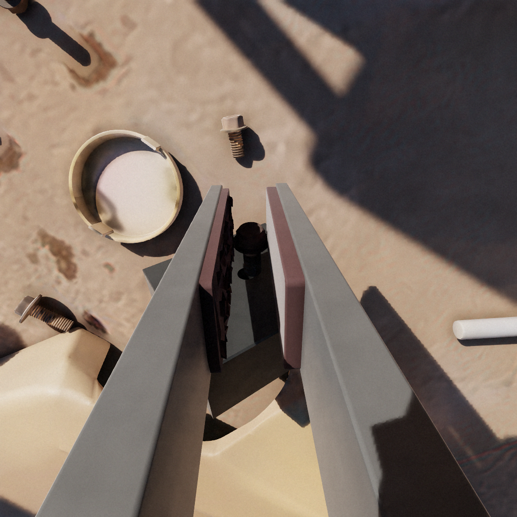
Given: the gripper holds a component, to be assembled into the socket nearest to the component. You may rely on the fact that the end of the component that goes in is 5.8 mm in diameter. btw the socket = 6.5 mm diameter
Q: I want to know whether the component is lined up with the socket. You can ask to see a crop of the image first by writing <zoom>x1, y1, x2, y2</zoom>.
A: <zoom>210, 200, 310, 300</zoom>
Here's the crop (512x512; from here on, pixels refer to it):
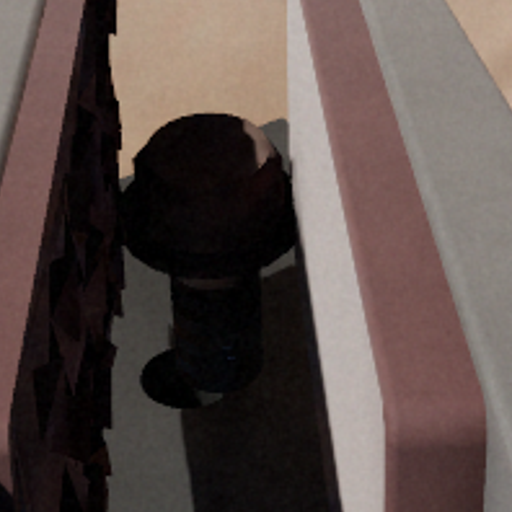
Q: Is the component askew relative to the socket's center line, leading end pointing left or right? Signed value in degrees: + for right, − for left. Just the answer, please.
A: 0.3
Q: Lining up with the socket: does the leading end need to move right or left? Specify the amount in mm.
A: left, 2.3 mm
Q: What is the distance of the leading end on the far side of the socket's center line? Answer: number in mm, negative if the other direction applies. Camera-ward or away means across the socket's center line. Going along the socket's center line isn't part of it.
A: -2.2
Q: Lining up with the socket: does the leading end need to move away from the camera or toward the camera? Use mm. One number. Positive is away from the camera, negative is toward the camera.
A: 2.2
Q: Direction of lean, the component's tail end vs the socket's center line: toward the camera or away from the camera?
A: toward
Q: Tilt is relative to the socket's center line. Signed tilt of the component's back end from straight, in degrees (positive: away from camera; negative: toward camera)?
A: -4.1°
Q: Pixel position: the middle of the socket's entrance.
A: x=187, y=376
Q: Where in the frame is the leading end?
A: x=220, y=368
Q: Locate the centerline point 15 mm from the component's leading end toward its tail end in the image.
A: x=209, y=192
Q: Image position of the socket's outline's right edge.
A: x=234, y=373
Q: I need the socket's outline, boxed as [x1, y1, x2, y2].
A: [140, 346, 234, 408]
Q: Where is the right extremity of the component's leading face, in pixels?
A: x=263, y=365
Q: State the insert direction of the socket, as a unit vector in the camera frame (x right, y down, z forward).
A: [0.03, 0.78, 0.62]
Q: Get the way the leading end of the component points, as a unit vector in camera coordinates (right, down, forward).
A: [0.03, 0.74, 0.68]
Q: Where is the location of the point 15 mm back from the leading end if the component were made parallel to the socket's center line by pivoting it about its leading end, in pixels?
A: x=210, y=182
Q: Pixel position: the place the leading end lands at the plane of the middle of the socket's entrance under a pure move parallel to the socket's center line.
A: x=222, y=396
